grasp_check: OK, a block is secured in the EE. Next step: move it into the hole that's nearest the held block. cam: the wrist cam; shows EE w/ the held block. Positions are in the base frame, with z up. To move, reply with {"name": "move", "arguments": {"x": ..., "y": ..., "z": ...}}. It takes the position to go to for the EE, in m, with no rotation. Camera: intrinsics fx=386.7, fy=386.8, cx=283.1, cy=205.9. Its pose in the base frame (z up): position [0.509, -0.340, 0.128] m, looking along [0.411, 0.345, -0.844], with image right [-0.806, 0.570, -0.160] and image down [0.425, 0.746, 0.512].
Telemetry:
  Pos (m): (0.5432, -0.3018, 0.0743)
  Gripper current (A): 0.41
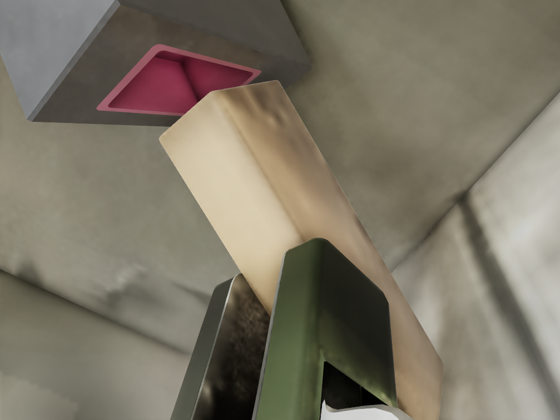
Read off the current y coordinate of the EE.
-0.3018 m
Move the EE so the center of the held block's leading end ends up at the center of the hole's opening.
{"name": "move", "arguments": {"x": 0.5481, "y": -0.3082, "z": 0.0721}}
